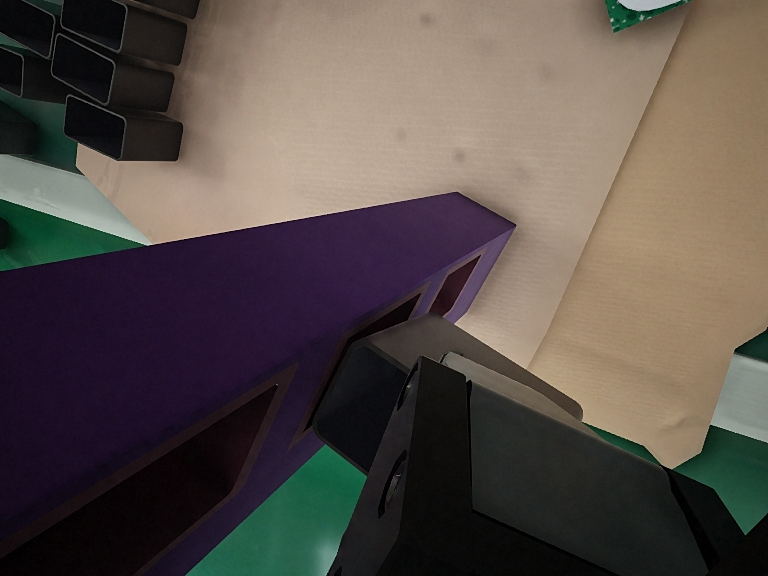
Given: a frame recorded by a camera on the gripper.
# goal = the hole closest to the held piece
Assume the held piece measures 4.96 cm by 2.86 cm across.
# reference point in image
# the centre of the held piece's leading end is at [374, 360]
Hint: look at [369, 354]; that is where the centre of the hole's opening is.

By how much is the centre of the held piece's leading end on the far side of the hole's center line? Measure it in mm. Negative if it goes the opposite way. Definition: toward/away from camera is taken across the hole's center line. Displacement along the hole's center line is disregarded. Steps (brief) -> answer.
Leading end at [374, 360], hole at [369, 354]
Gap along the axis ≈ 3.4 mm
Pushed straight in, it lands at [364, 354]
Its miss has a component of 3.7 px towards the camera
Scale that way ≈ 0.73 px/mm
Offset = 3.7 / 0.73 = 5.1 mm
Final answer: -5.1
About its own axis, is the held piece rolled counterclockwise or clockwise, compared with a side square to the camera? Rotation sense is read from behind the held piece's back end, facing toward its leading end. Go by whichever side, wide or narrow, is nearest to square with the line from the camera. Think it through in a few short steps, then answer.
Across its leading end, its midline runs from [354, 399] to [396, 320]
Square to the camera, that would run from [347, 401] to [401, 321]
So it's rolled about 24° counterclockwise
Final answer: Counterclockwise
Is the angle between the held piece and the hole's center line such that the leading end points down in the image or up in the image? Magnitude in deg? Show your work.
Leading end at [374, 360]
10 mm back along its center line: [404, 381]
If it were straight, that would be at [404, 381]
The difference has a component of 0.4 px down in the image
At about 3.69 px/mm, that's 0.4 / 3.69 = 0.1 mm
Its back end leans asin(0.1 / 10) = 1° that way, so its leading end points up in the image
Final answer: Up, 1°
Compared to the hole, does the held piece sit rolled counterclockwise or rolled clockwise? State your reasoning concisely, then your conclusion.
Across its leading end, its midline runs from [354, 399] to [396, 320]
Matched to the hole, that would run from [356, 397] to [393, 321]
So it's rolled about 6° clockwise
Final answer: Clockwise
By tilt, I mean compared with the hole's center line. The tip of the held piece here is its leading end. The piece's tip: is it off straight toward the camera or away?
Away, by 4°.
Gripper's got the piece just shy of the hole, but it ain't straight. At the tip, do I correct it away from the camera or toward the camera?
Toward
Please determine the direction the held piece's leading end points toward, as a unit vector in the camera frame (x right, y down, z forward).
[-0.80, -0.51, 0.31]
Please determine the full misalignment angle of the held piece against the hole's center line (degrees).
4°
